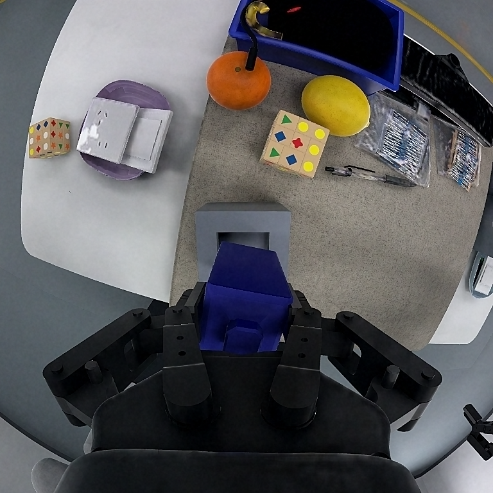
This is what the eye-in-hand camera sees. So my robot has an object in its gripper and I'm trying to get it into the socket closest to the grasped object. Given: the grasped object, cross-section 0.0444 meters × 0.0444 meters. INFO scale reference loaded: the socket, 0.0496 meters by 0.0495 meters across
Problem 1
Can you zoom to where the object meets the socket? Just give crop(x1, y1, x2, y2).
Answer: crop(160, 200, 340, 380)
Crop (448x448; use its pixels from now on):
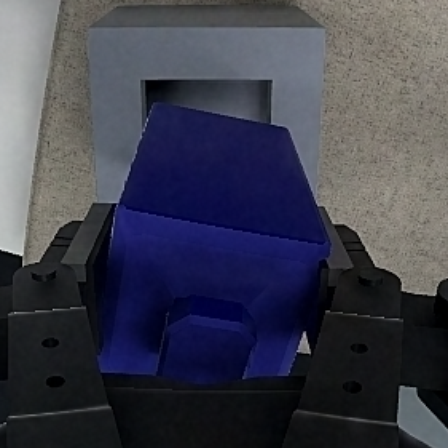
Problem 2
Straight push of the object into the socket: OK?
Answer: No. Roll the object 12 degrees counterclockwise, as seen from its rear end. Then guide it straight in.
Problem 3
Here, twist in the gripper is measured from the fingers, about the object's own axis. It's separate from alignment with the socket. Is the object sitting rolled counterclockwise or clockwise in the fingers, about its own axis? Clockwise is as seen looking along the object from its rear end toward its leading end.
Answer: clockwise
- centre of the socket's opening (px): (206, 141)
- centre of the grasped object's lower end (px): (208, 177)
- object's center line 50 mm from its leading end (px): (206, 253)
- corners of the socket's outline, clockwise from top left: (140, 78), (272, 78), (268, 200), (144, 200)
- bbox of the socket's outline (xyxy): [140, 78, 272, 200]
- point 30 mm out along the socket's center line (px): (206, 171)
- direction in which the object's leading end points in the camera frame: [0.00, -0.29, 0.96]
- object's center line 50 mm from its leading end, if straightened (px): (208, 253)
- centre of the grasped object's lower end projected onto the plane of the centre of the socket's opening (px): (208, 142)
